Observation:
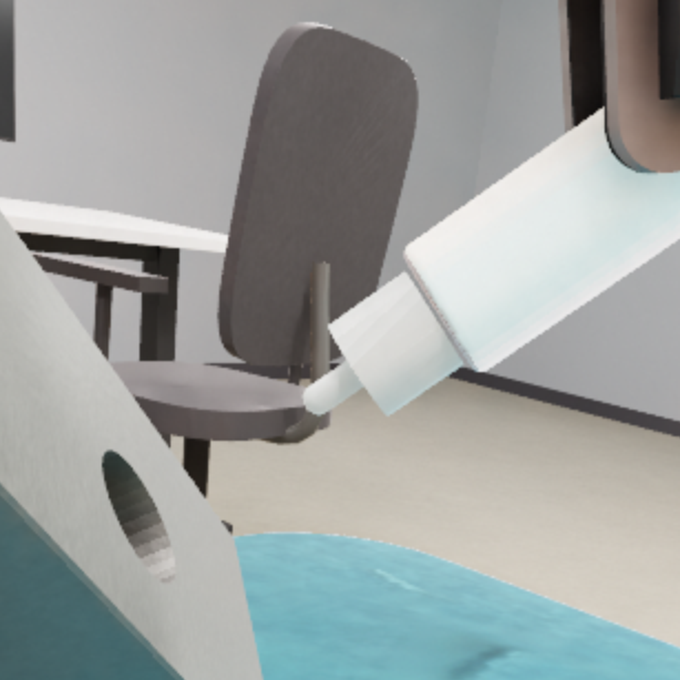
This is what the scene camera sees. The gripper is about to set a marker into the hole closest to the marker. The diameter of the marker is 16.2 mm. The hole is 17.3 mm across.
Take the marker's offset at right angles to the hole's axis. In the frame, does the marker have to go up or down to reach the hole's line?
It has to go down in the frame.
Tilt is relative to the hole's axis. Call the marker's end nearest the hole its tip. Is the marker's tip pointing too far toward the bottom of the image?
Yes
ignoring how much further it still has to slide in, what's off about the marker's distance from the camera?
it's too close
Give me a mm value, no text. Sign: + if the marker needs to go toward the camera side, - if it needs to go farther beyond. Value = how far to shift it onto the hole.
-1.5
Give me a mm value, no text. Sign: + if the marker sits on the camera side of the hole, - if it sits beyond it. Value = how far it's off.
1.5
